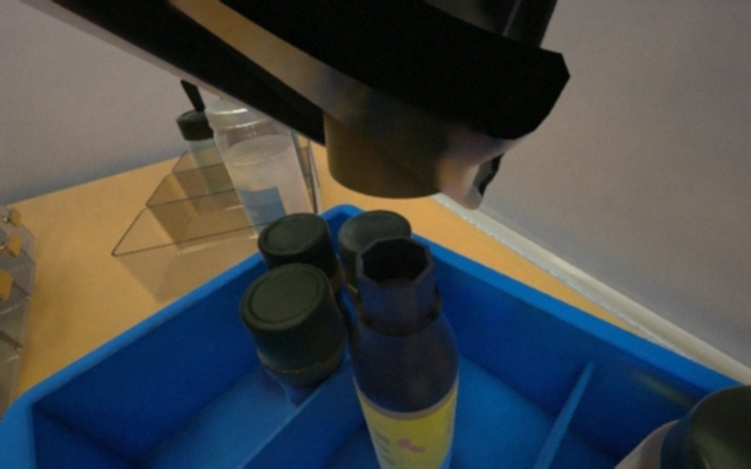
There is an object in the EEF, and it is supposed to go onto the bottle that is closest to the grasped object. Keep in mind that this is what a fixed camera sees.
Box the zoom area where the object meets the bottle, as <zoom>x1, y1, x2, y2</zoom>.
<zoom>300, 130, 530, 360</zoom>
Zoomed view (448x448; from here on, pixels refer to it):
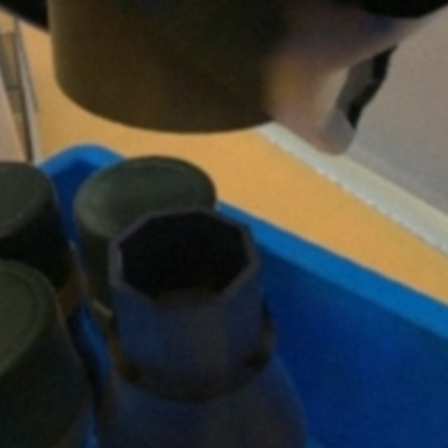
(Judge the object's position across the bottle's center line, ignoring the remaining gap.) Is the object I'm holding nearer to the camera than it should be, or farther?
It's nearer than it should be.
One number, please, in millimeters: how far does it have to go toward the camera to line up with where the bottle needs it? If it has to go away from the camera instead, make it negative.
-1.4 mm
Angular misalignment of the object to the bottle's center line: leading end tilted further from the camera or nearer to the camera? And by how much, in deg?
1° nearer
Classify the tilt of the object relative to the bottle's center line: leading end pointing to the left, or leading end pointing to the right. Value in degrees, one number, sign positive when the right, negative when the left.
-7
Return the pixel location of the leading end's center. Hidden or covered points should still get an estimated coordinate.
[184, 70]
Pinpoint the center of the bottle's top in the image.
[181, 253]
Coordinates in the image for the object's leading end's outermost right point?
[313, 71]
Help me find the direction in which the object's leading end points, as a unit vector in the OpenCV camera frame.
[-0.01, 0.80, 0.60]
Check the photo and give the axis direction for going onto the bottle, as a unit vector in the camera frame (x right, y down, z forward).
[0.11, 0.79, 0.61]
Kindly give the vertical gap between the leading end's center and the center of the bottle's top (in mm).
27.0
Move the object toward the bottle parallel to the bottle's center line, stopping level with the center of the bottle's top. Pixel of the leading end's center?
[199, 259]
